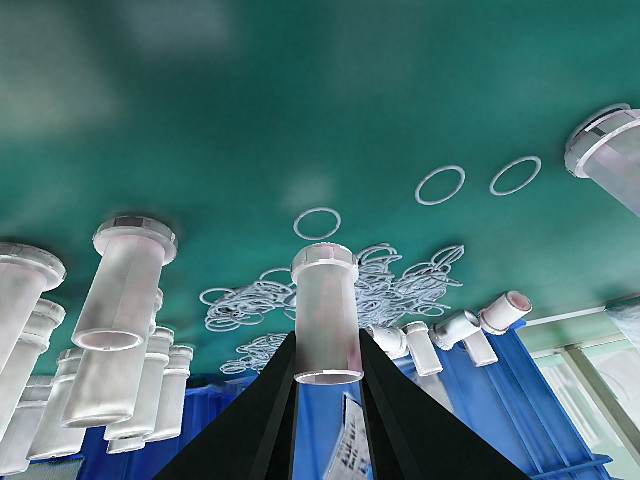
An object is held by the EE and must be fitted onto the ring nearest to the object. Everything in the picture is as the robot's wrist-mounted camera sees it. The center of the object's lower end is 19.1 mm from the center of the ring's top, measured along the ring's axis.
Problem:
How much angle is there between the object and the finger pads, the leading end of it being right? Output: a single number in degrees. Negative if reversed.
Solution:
0
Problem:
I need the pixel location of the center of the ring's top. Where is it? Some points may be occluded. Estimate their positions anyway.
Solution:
(317, 225)
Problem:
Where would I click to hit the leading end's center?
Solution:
(324, 258)
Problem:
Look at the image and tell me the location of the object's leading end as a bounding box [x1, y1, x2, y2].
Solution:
[295, 241, 352, 272]
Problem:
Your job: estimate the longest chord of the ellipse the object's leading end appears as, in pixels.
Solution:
57 px
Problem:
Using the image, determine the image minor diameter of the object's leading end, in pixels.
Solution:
31 px
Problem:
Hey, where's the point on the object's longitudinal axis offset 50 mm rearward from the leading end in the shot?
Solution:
(328, 377)
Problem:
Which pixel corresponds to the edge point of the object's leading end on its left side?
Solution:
(296, 261)
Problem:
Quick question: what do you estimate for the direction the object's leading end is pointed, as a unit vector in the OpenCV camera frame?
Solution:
[-0.02, -0.80, 0.60]
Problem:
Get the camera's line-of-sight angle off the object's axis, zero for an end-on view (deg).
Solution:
57°
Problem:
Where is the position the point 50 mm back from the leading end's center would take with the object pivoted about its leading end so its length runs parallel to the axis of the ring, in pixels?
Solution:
(351, 374)
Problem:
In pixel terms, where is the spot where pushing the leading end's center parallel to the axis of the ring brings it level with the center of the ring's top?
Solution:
(317, 227)
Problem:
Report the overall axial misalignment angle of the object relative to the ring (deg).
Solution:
9°
